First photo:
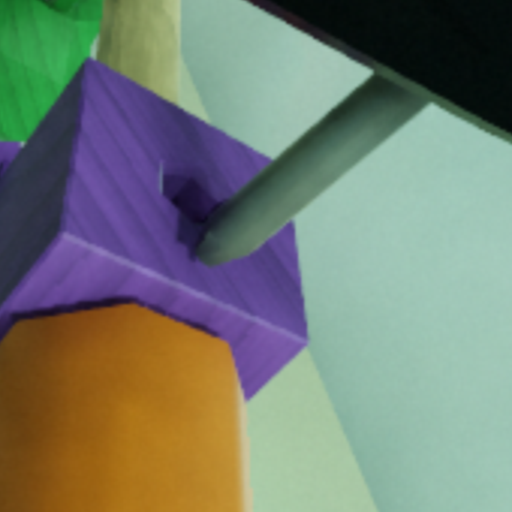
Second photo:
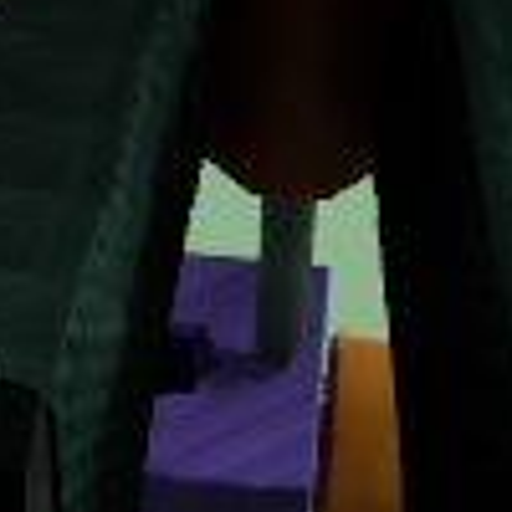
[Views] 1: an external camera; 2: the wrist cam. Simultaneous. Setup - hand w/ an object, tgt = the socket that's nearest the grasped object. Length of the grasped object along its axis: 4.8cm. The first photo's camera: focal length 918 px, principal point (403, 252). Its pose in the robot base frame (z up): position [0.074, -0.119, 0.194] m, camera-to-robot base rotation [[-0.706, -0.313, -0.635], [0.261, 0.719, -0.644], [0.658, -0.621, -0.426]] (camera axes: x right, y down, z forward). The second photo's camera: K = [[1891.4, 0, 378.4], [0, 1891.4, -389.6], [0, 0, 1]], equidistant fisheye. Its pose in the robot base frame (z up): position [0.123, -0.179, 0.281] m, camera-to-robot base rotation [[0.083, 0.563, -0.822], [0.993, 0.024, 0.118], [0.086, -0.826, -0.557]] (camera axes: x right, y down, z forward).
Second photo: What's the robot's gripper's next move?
Tilt the object's top 8 deg toward the camera, pivoting on its bottom. Shift the object 8.5 mm left. Then slide it straight in.
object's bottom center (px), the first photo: (202, 257)
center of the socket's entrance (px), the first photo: (196, 193)
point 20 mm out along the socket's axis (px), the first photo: (344, 22)
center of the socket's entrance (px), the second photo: (171, 357)
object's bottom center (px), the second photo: (278, 363)
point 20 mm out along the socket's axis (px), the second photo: (172, 206)
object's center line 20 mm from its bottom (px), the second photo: (290, 184)
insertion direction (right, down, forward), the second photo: [-0.09, 0.83, 0.56]
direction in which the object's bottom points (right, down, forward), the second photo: [-0.08, 0.89, 0.44]
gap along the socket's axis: 0.6 mm
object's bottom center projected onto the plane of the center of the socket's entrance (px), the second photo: (278, 367)
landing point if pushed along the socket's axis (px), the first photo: (198, 262)
